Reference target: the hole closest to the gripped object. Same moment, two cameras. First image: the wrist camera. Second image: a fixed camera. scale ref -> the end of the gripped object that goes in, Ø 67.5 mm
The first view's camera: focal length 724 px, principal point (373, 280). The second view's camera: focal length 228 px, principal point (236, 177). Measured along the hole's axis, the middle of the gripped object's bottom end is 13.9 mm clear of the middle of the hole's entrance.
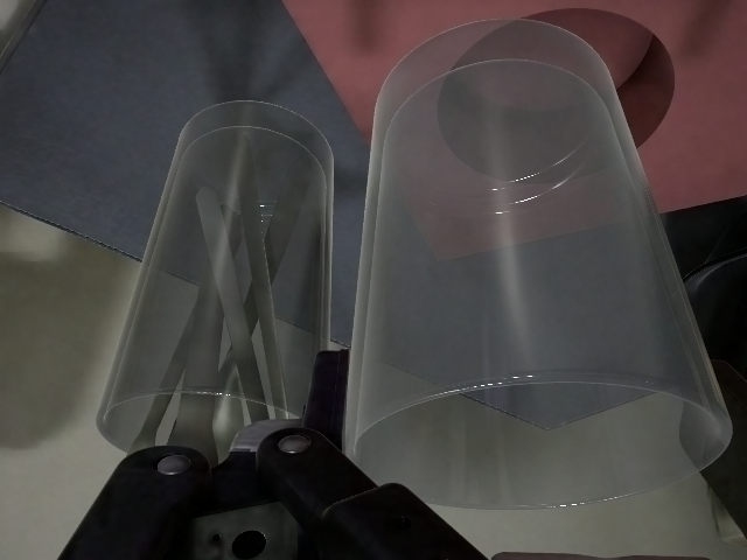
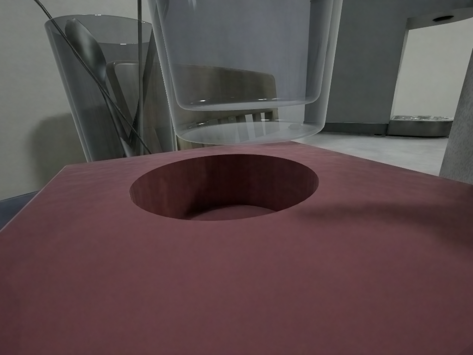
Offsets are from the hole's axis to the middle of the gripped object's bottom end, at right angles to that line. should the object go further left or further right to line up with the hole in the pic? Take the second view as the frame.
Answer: further left
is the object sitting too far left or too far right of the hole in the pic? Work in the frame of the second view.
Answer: too far right
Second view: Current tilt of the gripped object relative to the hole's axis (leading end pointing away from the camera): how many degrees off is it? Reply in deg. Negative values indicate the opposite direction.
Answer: 1
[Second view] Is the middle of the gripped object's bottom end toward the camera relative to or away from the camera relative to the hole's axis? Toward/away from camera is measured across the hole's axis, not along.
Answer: away
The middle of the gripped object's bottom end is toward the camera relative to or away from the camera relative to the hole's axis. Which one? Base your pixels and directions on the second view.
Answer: away
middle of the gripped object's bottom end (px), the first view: (491, 112)
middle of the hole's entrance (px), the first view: (552, 107)
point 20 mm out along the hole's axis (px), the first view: (560, 157)
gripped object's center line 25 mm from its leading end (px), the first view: (498, 182)
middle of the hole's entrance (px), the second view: (225, 175)
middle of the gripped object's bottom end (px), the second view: (248, 130)
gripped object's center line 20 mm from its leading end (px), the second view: (246, 82)
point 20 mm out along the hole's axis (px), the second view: (221, 122)
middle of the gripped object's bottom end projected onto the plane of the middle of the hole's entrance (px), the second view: (249, 160)
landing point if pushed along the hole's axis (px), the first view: (488, 78)
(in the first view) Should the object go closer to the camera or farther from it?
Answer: Farther
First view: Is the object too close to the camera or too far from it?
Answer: Too close
